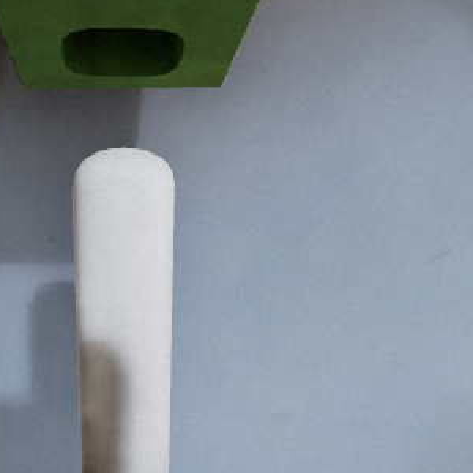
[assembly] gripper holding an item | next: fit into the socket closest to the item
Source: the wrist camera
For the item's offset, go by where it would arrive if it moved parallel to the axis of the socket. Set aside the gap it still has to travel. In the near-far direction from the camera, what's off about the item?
It's too far from the camera.
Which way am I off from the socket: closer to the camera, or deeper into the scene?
Deeper into the scene.
